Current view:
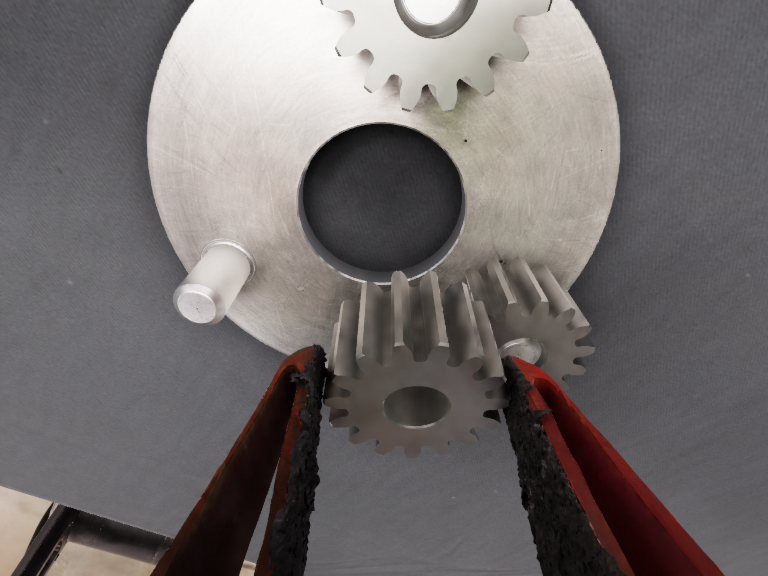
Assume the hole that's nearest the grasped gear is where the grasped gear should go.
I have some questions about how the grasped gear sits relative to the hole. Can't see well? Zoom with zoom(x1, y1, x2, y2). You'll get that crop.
zoom(160, 40, 600, 480)
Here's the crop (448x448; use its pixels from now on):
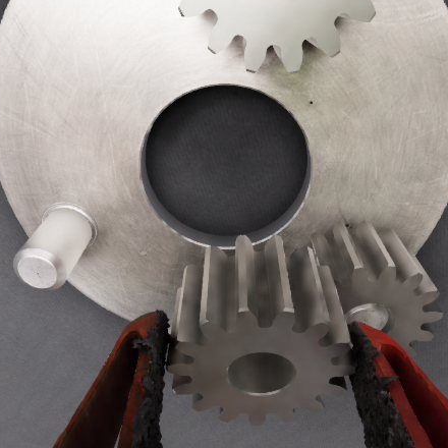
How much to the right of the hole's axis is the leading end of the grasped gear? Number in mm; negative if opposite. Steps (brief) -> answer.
Leading end at (255, 297), hole at (225, 175)
Gap along the axis ≈ 27.5 mm
Pushed straight in, it lands at (252, 244)
Its miss has a component of 26.3 px to the right
Scale that way ≈ 3.19 px/mm
Offset = 26.3 / 3.19 = 8.2 mm
Final answer: 8.2
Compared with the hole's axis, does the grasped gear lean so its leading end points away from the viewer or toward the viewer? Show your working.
If it were straight, the grasped gear would be seen about 39° from end-on
It's seen about 44° from end-on
Its rear end leans 44 - 39 = 5° away from the viewer, so its leading end points toward the viewer
Final answer: Toward
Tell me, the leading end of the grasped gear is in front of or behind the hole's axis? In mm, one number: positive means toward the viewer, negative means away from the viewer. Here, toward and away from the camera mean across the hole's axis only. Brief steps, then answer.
Leading end at (255, 297), hole at (225, 175)
Gap along the axis ≈ 27.5 mm
Pushed straight in, it lands at (252, 244)
Its miss has a component of 69.0 px away from the viewer
Scale that way ≈ 2.86 px/mm
Offset = 69.0 / 2.86 = 24.1 mm
Final answer: -24.1
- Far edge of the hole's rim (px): (227, 248)
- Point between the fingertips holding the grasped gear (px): (257, 338)
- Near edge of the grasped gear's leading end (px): (257, 232)
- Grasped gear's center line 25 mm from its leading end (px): (260, 374)
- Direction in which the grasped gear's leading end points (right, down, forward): [0.01, -0.61, 0.79]
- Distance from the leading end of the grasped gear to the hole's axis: 25.5 mm
